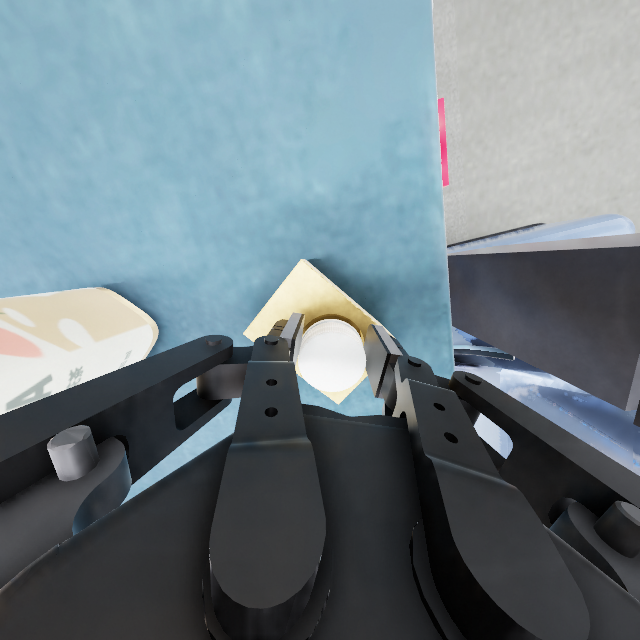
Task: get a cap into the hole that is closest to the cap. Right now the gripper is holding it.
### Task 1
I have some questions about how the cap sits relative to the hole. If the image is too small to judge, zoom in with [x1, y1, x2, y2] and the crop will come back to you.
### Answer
[270, 300, 390, 420]
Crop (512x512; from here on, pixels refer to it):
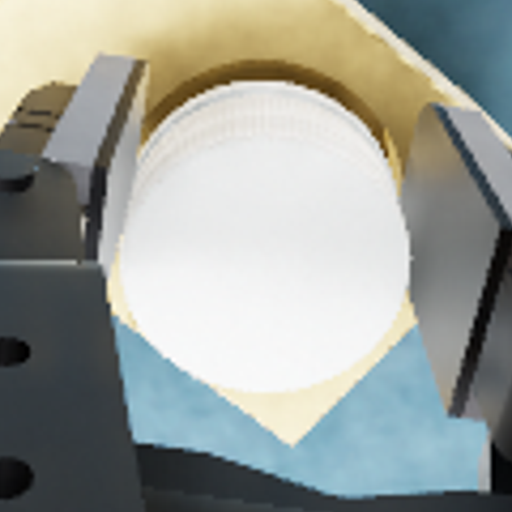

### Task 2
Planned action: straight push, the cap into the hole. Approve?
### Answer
Yes. It's lined up and straight, so slide it straight in.

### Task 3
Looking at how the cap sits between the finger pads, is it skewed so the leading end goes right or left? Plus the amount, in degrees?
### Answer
0 deg

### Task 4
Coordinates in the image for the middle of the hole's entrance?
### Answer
(260, 196)

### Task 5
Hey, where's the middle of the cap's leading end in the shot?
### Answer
(261, 207)

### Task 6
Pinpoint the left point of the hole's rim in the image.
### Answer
(120, 211)

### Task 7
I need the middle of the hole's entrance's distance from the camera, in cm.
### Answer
13.5 cm

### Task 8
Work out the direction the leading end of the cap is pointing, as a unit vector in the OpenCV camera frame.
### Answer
[0.02, -0.29, 0.96]

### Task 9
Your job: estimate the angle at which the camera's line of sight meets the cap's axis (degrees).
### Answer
25

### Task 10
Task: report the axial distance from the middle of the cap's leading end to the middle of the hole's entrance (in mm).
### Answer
3

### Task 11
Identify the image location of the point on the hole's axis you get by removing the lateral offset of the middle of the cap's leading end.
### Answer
(261, 205)

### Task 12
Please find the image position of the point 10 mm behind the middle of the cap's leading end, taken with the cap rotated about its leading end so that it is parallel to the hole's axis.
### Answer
(264, 237)

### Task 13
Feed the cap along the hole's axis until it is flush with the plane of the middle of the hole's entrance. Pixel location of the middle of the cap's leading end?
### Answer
(260, 198)
